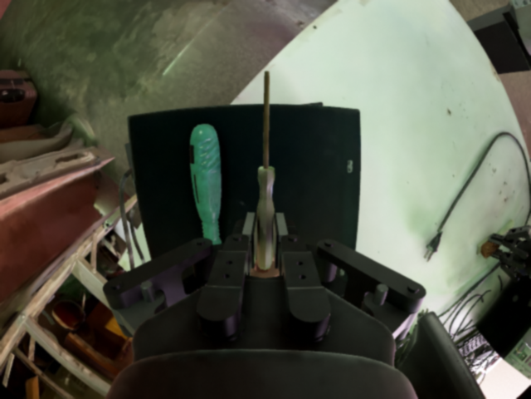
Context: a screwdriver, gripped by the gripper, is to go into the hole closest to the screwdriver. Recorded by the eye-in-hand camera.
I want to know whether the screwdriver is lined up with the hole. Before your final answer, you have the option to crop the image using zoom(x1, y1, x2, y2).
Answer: zoom(240, 200, 340, 300)
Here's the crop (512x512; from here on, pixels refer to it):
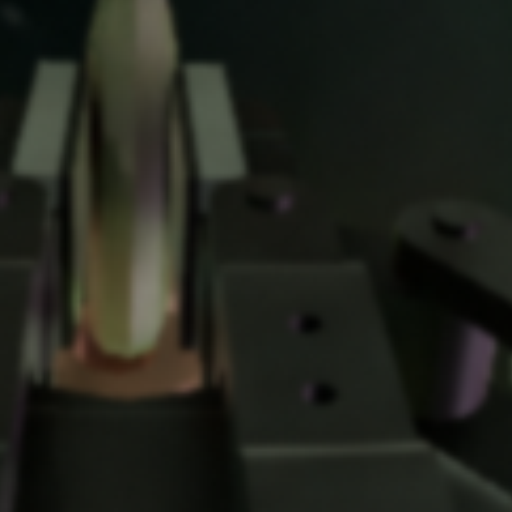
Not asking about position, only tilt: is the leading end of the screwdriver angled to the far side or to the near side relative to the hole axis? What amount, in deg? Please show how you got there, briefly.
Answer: If it were straight, the screwdriver would be seen about 58° from end-on
It's seen about 50° from end-on
Its back end leans 58 - 50 = 8° to the near side, so its leading end points to the far side
So: far side, 8°
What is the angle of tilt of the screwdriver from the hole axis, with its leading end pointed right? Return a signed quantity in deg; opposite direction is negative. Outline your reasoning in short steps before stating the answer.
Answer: Leading end at [126, 333]
50 mm back along its center line: [129, 30]
If it were straight, that would be at [125, 10]
The difference has a component of 2.8 px right
At about 7.65 px/mm, that's 2.8 / 7.65 = 0.4 mm
Its back end leans asin(0.4 / 50) = 0° that way
So: 0
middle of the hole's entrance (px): [115, 348]
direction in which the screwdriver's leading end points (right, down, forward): [-0.01, 0.91, 0.41]
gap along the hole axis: 2.9 mm
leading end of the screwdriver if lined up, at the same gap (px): [115, 332]
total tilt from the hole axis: 8°
